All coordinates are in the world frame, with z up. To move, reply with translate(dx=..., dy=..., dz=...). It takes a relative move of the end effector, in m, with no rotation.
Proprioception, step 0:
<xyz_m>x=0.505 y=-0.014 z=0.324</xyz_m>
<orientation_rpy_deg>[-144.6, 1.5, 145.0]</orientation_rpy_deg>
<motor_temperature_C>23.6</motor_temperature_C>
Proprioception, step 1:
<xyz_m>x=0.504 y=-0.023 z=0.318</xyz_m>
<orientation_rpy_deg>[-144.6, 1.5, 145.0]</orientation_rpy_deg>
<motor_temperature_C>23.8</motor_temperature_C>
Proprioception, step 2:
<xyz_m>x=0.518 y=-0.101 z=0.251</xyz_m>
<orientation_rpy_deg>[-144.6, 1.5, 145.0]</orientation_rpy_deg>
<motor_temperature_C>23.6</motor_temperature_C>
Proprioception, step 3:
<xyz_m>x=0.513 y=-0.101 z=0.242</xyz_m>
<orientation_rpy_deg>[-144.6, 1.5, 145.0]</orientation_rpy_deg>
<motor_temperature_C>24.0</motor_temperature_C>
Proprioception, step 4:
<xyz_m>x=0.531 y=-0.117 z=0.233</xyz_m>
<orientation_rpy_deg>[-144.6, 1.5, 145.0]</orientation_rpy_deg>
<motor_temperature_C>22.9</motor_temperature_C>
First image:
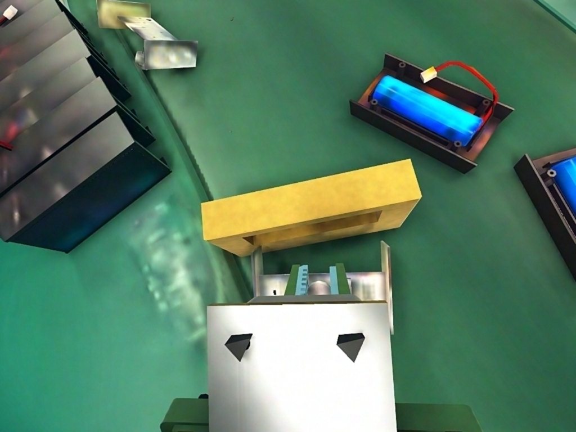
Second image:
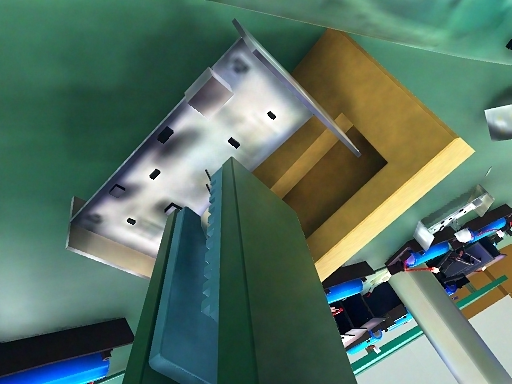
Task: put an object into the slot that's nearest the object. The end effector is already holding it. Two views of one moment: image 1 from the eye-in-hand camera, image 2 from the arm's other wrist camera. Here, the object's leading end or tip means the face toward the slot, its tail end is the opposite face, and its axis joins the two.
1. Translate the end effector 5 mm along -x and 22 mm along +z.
translate(dx=-0.005, dy=0.000, dz=0.022)
